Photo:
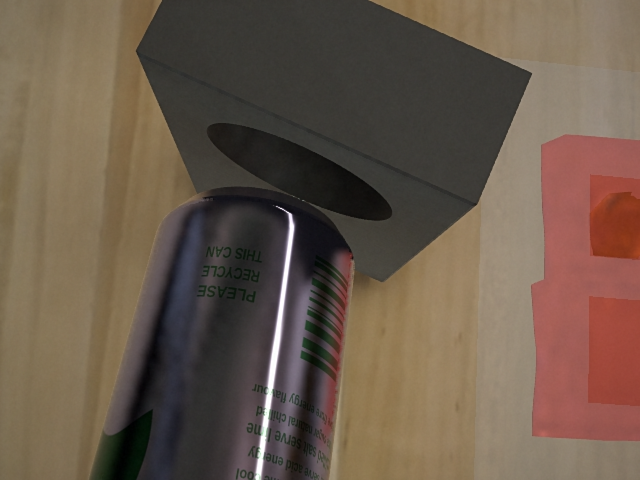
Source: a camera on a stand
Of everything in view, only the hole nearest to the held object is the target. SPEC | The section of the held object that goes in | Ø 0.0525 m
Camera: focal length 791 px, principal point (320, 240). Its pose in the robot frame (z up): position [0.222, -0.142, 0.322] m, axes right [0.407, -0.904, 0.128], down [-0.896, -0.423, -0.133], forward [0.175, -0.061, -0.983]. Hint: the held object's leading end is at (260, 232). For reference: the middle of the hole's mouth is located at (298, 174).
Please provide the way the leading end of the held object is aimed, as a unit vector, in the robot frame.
[0.90, 0.21, -0.37]
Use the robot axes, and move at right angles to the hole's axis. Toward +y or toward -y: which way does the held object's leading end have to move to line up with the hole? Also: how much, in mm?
3 mm -y
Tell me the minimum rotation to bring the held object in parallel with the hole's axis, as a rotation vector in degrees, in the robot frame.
[0, -22, -13]
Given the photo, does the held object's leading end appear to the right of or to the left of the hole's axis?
left
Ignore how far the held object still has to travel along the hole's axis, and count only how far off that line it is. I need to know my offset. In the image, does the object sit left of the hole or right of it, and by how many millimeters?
Left of it, 3 mm
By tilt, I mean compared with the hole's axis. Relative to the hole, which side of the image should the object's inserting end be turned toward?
Right
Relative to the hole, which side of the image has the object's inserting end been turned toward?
Left
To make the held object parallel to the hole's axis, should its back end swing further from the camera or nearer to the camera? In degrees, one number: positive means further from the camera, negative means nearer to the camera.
22
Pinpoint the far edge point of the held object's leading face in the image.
(249, 270)
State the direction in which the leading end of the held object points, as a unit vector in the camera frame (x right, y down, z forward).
[0.13, -0.85, 0.51]
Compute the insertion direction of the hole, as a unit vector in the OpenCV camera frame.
[0.41, -0.90, 0.17]
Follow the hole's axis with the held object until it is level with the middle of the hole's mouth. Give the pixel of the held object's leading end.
(289, 171)
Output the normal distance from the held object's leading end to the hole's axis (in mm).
3
